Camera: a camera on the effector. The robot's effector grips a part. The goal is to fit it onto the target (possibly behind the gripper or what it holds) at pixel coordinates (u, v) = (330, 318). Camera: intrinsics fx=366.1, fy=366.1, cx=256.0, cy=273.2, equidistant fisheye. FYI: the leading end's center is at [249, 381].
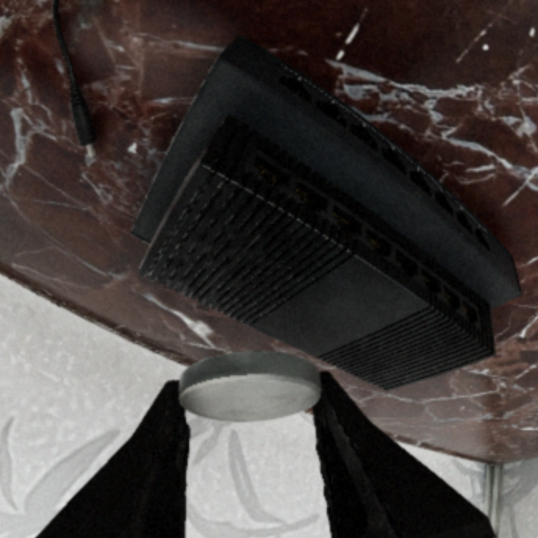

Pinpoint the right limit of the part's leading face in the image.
[318, 376]
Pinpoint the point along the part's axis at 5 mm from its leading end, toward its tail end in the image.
[250, 394]
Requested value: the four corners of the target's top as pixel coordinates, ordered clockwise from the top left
[199, 159], [497, 354], [387, 390], [136, 272]
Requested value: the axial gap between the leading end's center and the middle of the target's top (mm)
29.8 mm
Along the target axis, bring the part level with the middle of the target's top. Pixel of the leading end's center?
[267, 309]
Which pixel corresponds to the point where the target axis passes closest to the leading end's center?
[320, 392]
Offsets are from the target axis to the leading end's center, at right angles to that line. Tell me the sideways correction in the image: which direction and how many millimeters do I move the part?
Right, 24.5 mm
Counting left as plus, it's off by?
24.5 mm
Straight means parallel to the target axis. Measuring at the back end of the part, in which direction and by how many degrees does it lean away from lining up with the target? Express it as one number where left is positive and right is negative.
-16°
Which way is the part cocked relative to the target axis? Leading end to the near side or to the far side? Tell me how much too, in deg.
far side, 2 deg
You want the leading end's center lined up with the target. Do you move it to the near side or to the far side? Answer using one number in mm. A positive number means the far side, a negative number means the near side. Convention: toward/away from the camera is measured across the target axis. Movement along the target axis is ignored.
-1.3
